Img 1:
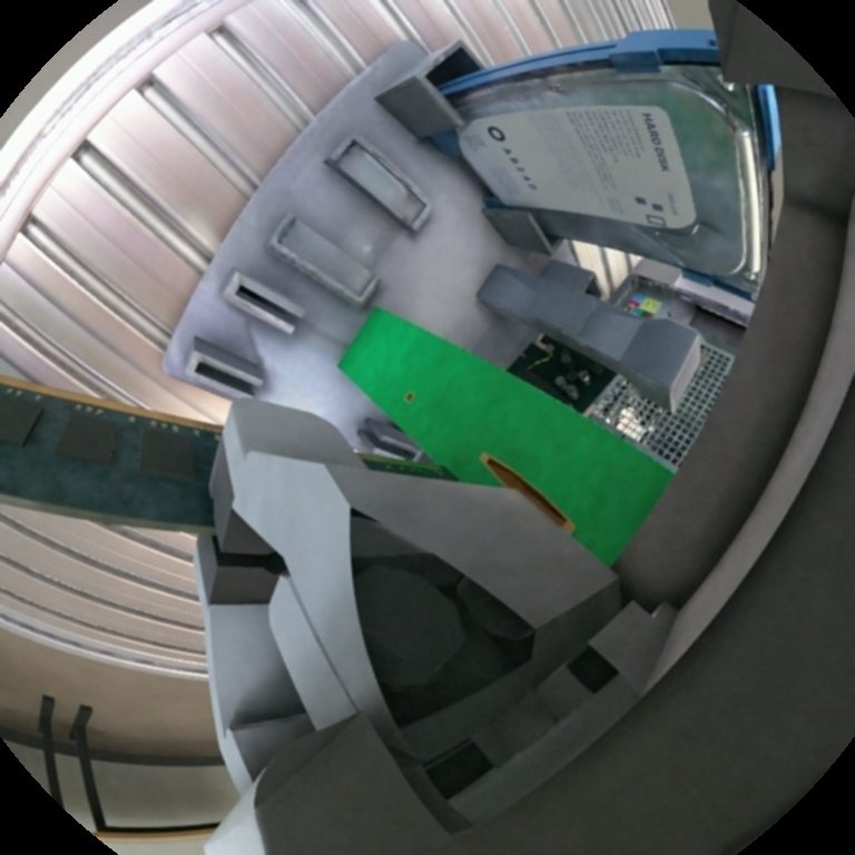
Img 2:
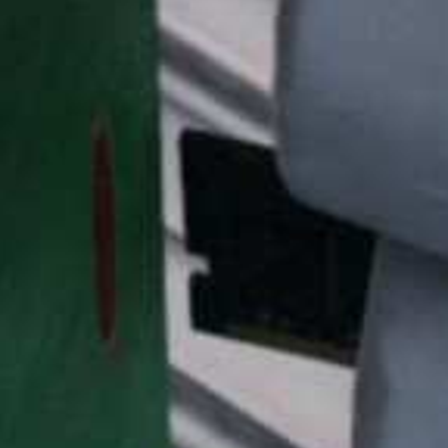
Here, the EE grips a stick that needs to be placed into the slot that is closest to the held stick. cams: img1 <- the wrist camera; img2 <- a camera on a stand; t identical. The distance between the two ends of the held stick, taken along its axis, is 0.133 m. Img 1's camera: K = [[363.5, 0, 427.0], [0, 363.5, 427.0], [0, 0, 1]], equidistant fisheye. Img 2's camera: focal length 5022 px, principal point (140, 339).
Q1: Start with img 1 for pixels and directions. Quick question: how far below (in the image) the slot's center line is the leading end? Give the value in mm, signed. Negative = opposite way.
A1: 6.4
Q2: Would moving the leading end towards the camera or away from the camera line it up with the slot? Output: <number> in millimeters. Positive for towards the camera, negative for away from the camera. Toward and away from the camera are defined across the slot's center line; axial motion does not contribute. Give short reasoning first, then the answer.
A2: Img 1: leading end at (474, 496), slot at (523, 490)
Img 2: leading end at (186, 231), slot at (104, 238)
Let g be the gap along the axis, d the offset away from img 1's camera, and s the offset downward in img 1
s ≈ 6.4 mm
In img 1 it looks 12.9 mm out along the axis: 0.45 g + 0.89 d - 0.06 s = 12.9
In img 2 it looks 6.8 mm out along the axis: 0.96 g + 0.27 d + 0.06 s = 6.8
Solving: g = 2.9 mm, d = 13.5 mm
Final answer: 13.5
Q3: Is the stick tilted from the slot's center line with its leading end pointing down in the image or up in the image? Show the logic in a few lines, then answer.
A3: Leading end at (474, 496)
50 mm back along its center line: (327, 483)
If it were straight, that would be at (338, 451)
The difference has a component of 34.8 px down in the image
At about 4.94 px/mm, that's 34.8 / 4.94 = 7.0 mm
Its tail end leans asin(7.0 / 50) = 8° that way, so its leading end points up in the image
Final answer: up
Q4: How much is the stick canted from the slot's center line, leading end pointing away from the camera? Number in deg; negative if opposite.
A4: -1
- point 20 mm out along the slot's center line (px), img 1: (488, 475)
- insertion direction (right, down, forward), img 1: [0.63, 0.31, 0.71]
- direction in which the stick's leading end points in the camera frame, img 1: [0.68, 0.18, 0.71]
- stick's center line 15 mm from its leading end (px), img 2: (339, 268)
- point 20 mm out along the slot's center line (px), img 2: (303, 317)
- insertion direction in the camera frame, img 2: [-0.90, -0.36, 0.26]
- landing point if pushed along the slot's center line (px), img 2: (157, 219)
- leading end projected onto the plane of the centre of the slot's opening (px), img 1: (479, 497)
